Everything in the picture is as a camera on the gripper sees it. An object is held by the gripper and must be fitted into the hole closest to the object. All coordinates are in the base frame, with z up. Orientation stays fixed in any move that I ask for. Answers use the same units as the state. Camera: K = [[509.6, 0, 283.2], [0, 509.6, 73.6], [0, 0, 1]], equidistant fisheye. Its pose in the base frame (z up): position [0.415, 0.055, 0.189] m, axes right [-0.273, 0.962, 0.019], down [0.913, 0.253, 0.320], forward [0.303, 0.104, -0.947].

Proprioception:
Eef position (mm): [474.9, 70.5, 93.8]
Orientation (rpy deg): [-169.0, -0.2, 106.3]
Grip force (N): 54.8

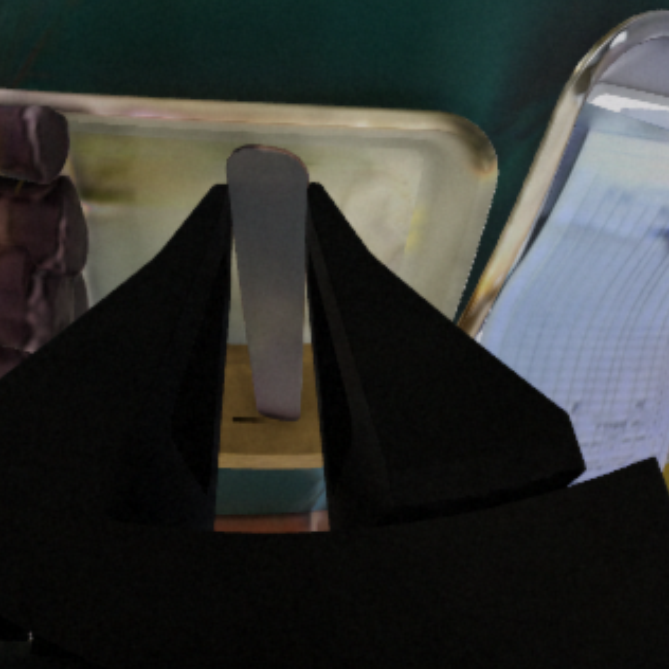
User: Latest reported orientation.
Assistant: [-169.0, -0.2, 106.3]
